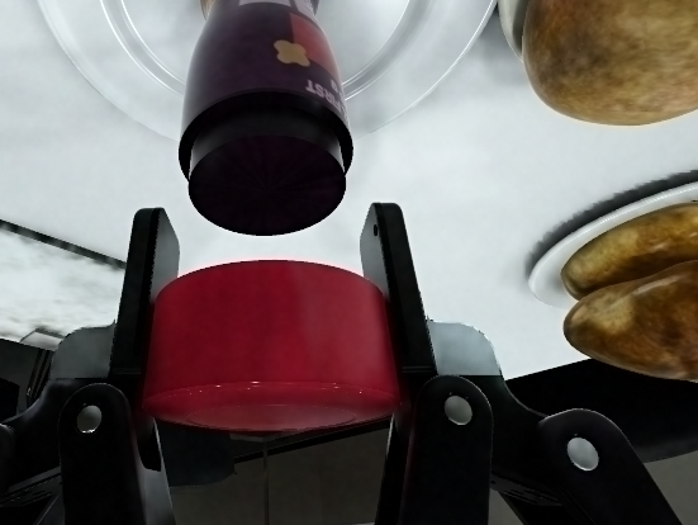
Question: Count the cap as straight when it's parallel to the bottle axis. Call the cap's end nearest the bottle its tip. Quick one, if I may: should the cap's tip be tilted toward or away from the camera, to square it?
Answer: Away
